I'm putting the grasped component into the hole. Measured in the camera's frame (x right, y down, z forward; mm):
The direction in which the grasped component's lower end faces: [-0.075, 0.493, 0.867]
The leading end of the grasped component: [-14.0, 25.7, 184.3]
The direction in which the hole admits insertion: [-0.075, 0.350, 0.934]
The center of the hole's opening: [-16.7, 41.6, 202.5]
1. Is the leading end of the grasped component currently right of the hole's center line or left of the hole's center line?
right
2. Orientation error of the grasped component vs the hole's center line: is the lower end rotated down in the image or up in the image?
down
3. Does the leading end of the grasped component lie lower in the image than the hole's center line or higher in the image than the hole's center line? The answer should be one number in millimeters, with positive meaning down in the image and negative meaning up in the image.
-8.4
